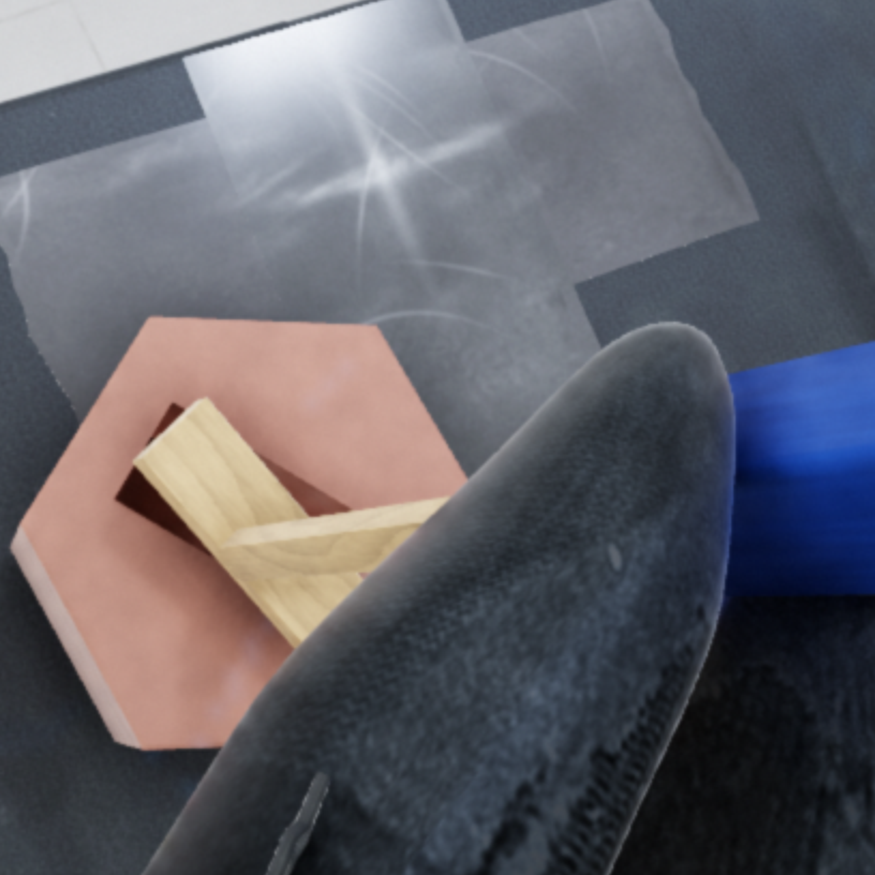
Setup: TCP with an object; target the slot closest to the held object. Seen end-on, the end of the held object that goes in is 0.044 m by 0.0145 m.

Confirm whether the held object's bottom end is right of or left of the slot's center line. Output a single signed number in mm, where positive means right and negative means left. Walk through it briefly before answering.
Leading end at (253, 534), slot at (268, 523)
Gap along the axis ≈ 8.9 mm
Pushed straight in, it lands at (242, 539)
Its miss has a component of 25.0 px left
Scale that way ≈ 5.9 px/mm
Offset = 25.0 / 5.9 = 4.2 mm
=> -4.2
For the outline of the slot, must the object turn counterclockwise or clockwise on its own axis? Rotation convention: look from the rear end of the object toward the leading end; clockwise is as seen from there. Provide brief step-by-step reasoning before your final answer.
Across its leading end, its midline runs from (164, 430) to (340, 634)
Matched to the slot, that would run from (140, 460) to (361, 604)
So it's rolled about 16° clockwise
=> counterclockwise
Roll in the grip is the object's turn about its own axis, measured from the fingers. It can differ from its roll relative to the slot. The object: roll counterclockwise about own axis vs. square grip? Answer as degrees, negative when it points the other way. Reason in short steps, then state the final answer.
Across its leading end, its midline runs from (164, 430) to (340, 634)
Square in the fingers, that would run from (151, 444) to (351, 620)
So it's rolled about 8° clockwise
=> -8
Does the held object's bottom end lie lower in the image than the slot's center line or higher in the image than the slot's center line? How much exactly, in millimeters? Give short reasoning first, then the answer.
Leading end at (253, 534), slot at (268, 523)
Gap along the axis ≈ 8.9 mm
Pushed straight in, it lands at (242, 539)
Its miss has a component of 16.4 px down in the image
Scale that way ≈ 6.08 px/mm
Offset = 16.4 / 6.08 = 2.7 mm
=> lower, 2.7 mm
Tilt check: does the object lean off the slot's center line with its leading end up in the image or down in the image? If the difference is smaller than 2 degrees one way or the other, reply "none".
up
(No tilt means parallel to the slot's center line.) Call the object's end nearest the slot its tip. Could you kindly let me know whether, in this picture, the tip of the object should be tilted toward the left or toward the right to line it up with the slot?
The tip should be tilted toward the right.
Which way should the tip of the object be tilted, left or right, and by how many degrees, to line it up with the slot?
Right, 11 degrees
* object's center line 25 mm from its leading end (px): (317, 524)
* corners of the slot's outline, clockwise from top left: (172, 401), (415, 547), (365, 647), (113, 499)
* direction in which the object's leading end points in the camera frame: [-0.43, 0.22, 0.88]
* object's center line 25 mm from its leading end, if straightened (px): (287, 516)
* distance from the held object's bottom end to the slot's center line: 5.0 mm
